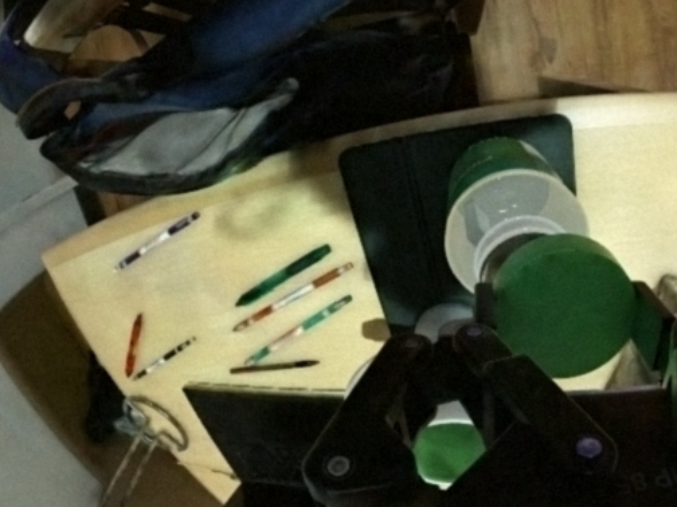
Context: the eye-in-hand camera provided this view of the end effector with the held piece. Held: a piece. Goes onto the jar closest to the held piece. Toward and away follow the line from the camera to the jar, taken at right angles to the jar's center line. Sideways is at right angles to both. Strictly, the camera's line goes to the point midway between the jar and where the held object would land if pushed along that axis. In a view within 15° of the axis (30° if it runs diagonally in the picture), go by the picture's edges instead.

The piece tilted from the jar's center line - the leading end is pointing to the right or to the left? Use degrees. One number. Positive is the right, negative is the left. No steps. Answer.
1
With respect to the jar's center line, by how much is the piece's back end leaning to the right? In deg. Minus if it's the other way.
-1
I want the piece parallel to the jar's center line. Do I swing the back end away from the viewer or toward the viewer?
away
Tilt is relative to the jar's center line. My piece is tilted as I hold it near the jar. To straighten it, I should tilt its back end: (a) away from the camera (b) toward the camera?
a
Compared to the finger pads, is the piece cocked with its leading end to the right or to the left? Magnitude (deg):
0 degrees
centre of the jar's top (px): (530,280)
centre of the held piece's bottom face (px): (559,299)
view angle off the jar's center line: 32 degrees
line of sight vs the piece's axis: 29 degrees
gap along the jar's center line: 1.88 cm
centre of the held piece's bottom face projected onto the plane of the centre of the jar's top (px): (550,277)
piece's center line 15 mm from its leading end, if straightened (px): (567,320)
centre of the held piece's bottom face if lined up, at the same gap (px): (537,302)
